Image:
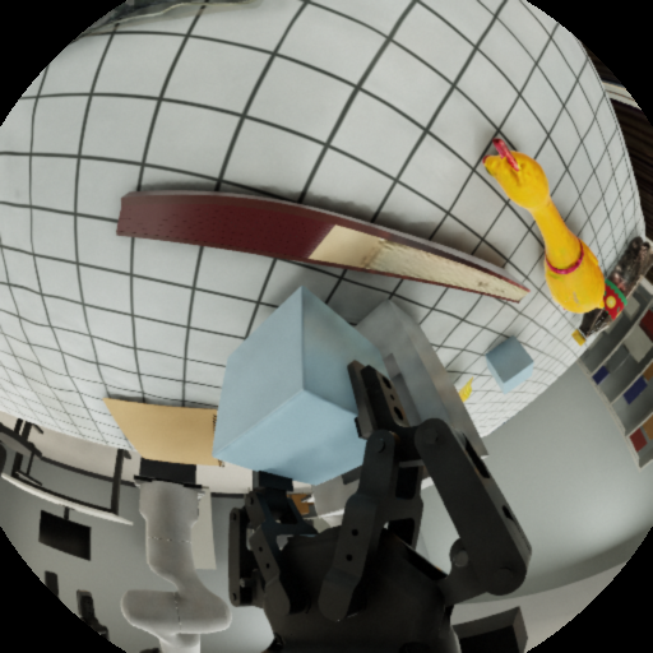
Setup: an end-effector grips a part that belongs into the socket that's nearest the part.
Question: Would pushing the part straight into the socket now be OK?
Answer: Not yet. Tilt the part's tail end 9° toward the bottom of the picture, pivoting on its leading end. Shift the part 0.7 mm toward the top of the picture. Then guide it straight in.
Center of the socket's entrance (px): [368, 420]
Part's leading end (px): [349, 417]
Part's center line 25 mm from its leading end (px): [321, 403]
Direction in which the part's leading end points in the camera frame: [0.69, 0.52, 0.50]
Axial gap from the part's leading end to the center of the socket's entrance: 19.6 mm
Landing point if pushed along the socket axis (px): [368, 421]
